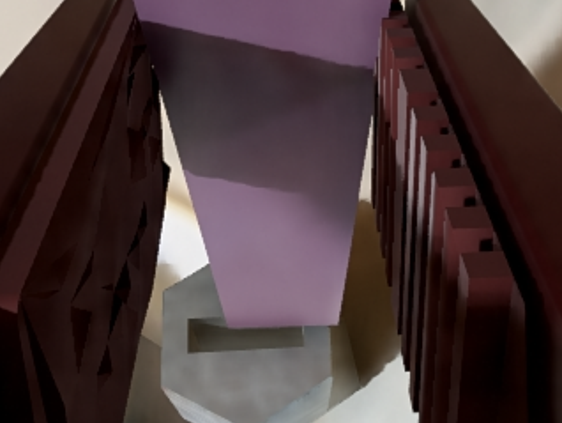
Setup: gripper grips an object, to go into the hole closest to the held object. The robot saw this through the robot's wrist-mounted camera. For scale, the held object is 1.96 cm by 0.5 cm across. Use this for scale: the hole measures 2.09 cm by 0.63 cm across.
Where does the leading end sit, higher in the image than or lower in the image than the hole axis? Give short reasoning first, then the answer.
Leading end at [282, 312], hole at [245, 332]
Gap along the axis ≈ 3.0 mm
Pushed straight in, it lands at [283, 317]
Its miss has a component of 15.8 px toward the top of the picture
Scale that way ≈ 5.43 px/mm
Offset = 15.8 / 5.43 = 2.9 mm
=> higher
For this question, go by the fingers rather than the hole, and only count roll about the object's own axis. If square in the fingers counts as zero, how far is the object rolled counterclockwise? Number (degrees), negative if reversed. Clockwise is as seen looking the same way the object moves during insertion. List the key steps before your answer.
Across its leading end, its midline runs from [228, 314] to [337, 311]
Square in the fingers, that would run from [228, 314] to [337, 310]
So it's rolled about 1° clockwise
=> -1
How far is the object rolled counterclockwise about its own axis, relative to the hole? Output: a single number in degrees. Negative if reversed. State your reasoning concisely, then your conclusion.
Across its leading end, its midline runs from [228, 314] to [337, 311]
Matched to the hole, that would run from [228, 315] to [337, 309]
So it's rolled about 1° clockwise
=> -1
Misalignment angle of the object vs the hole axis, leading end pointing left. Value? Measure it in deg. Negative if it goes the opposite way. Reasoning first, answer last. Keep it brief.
Leading end at [282, 312]
50 mm back along its center line: [276, 209]
If it were straight, that would be at [276, 206]
The difference has a component of 0.8 px right
At about 7.79 px/mm, that's 0.8 / 7.79 = 0.1 mm
Its tail end leans asin(0.1 / 50) = 0° that way
=> 0
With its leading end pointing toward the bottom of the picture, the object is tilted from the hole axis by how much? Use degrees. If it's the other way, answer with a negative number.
0
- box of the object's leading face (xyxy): [228, 297, 337, 328]
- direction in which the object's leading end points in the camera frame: [-0.02, 0.43, 0.90]
